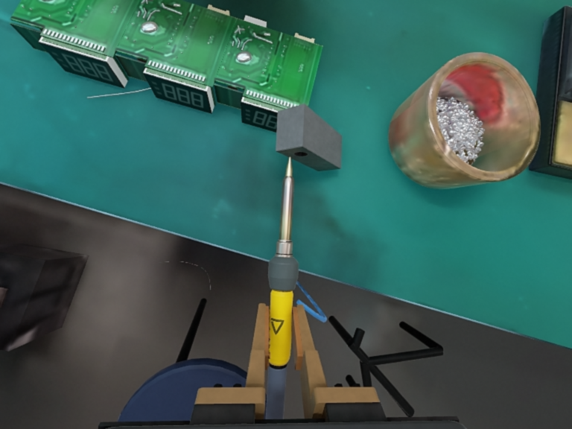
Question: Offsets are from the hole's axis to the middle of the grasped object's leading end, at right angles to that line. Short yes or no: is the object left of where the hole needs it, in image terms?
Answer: Yes
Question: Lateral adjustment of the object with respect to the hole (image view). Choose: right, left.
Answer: Right
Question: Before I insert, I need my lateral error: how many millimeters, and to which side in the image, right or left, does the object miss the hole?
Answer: 7.2 mm, left
